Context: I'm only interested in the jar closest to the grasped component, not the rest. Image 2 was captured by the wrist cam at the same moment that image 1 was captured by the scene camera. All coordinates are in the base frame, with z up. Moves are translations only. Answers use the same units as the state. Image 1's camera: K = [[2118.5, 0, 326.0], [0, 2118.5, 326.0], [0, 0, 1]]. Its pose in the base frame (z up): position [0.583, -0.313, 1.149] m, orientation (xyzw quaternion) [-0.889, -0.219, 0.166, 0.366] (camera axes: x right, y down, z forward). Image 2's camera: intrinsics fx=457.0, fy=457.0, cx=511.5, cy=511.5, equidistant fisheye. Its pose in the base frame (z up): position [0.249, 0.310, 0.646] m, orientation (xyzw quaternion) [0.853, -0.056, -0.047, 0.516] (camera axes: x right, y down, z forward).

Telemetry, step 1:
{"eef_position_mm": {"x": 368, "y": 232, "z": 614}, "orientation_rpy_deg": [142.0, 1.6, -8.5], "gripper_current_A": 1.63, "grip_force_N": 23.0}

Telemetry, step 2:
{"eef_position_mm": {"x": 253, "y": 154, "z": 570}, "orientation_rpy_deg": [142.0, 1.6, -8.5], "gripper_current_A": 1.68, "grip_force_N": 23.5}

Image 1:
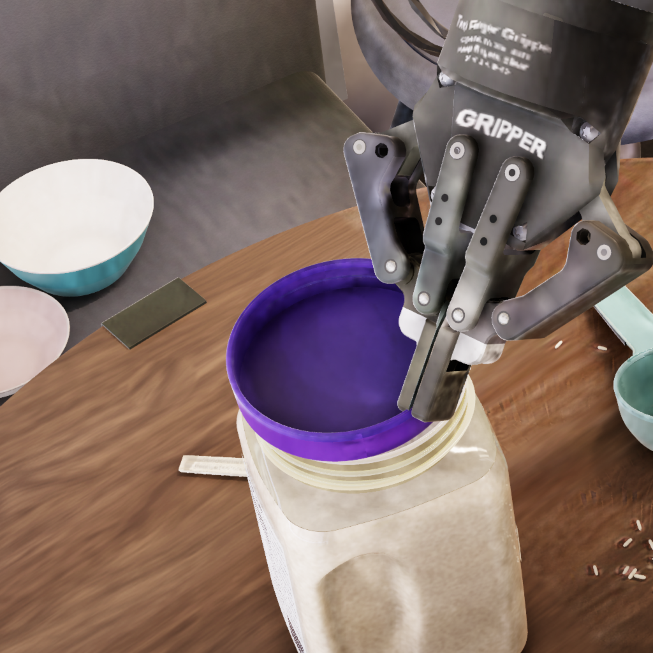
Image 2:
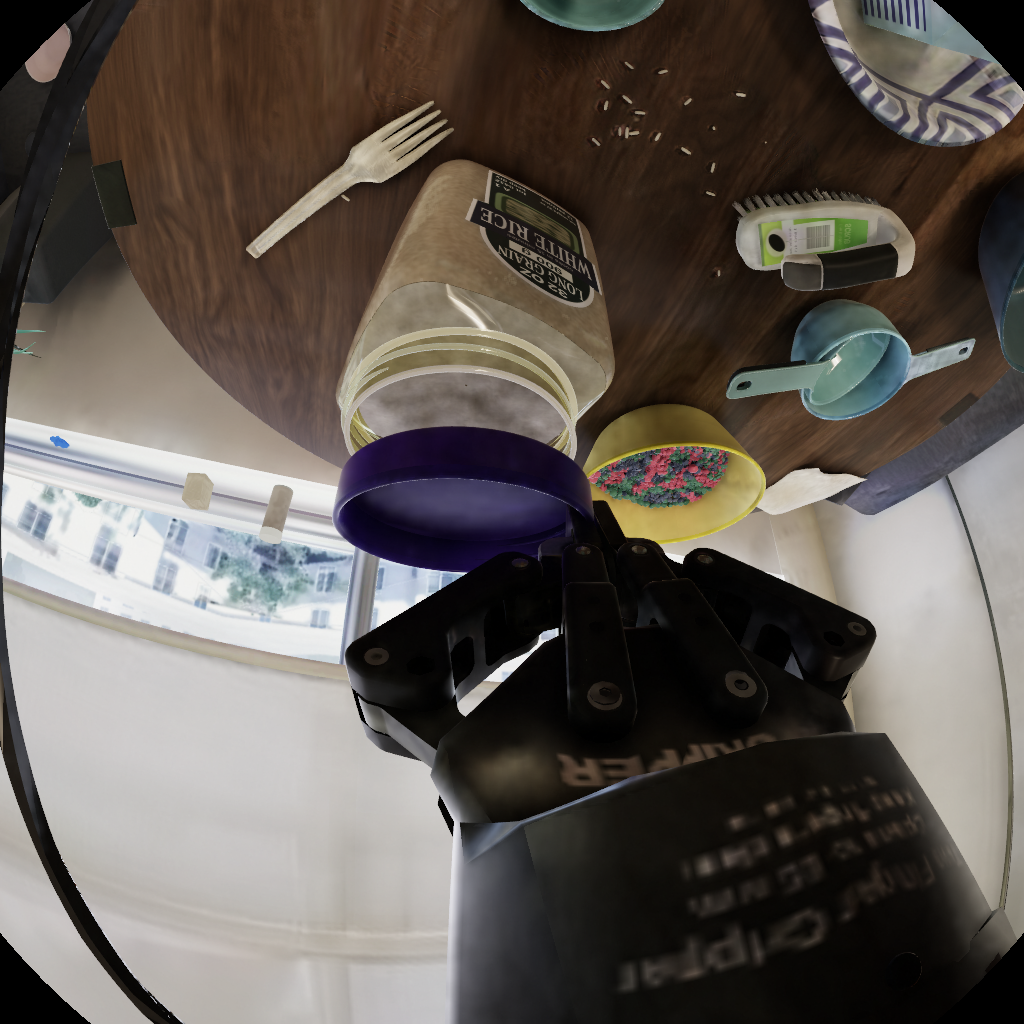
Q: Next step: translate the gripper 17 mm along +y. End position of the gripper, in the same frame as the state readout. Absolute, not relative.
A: {"x": 253, "y": 171, "z": 570}

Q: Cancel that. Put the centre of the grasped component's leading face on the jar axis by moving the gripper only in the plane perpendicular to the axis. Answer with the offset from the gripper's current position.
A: {"x": -2, "y": 8, "z": 0}
